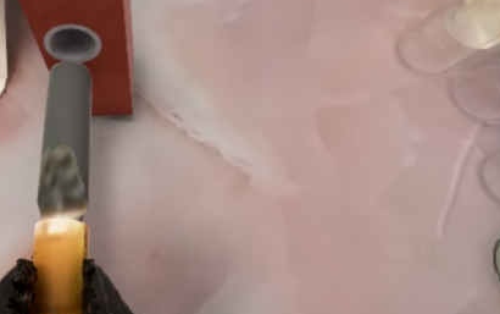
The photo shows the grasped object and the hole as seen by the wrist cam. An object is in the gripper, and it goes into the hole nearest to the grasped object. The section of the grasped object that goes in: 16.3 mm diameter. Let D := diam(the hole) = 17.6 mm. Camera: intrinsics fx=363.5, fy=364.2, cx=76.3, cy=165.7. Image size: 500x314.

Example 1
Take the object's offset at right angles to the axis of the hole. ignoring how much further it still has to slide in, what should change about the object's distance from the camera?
make it closer
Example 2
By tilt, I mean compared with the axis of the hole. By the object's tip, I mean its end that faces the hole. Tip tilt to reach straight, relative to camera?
7° toward the camera.
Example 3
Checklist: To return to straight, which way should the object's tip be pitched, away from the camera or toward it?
The tip should be pitched 7° toward the camera.
